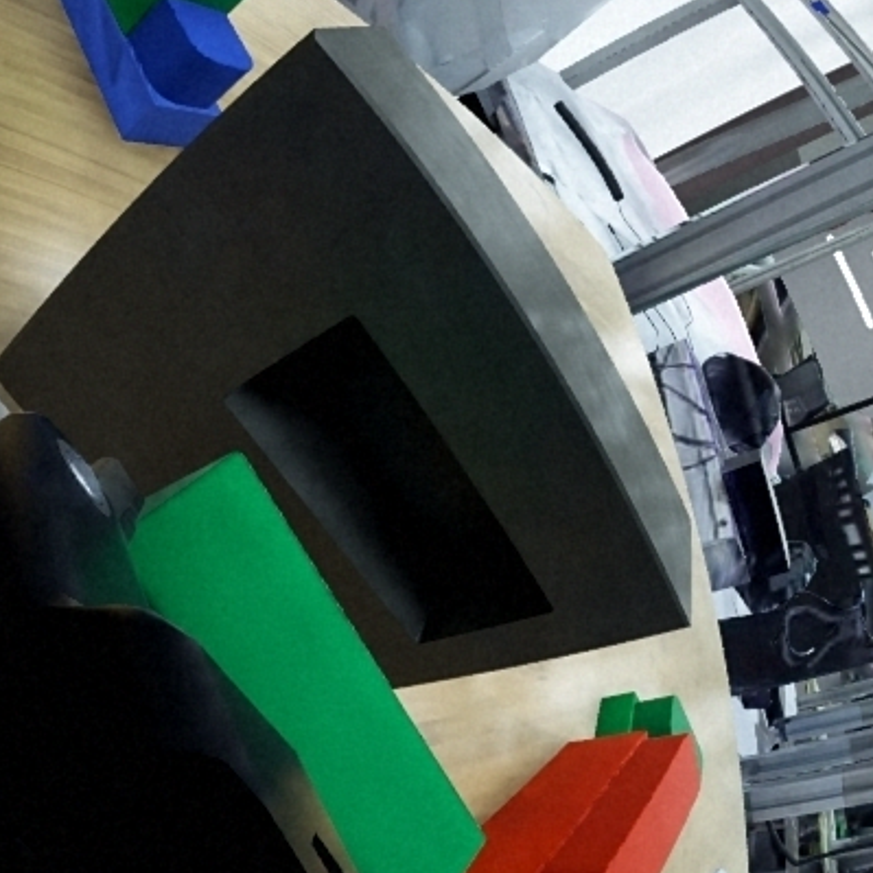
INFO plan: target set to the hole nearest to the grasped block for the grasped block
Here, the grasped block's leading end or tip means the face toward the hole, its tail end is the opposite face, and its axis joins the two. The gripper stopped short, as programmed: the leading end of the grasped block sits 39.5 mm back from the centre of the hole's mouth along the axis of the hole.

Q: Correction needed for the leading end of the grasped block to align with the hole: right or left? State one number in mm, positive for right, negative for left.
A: -0.4
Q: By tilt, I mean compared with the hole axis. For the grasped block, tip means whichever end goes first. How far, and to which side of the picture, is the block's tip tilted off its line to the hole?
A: 13° to the right
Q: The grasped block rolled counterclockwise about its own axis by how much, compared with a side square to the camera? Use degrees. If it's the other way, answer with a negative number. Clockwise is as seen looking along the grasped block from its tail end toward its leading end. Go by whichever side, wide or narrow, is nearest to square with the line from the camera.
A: -26
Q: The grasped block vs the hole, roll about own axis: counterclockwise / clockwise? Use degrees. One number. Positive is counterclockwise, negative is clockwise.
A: 0
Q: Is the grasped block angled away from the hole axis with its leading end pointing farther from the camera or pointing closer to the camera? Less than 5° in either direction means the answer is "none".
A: none
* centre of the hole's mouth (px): [392, 505]
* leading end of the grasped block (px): [304, 676]
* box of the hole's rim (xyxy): [220, 313, 555, 644]
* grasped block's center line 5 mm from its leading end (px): [281, 700]
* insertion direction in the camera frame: [0.43, -0.60, 0.68]
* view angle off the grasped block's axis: 62°
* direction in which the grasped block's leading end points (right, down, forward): [0.63, -0.52, 0.58]
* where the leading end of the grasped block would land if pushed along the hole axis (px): [395, 504]
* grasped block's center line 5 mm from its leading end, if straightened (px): [288, 704]
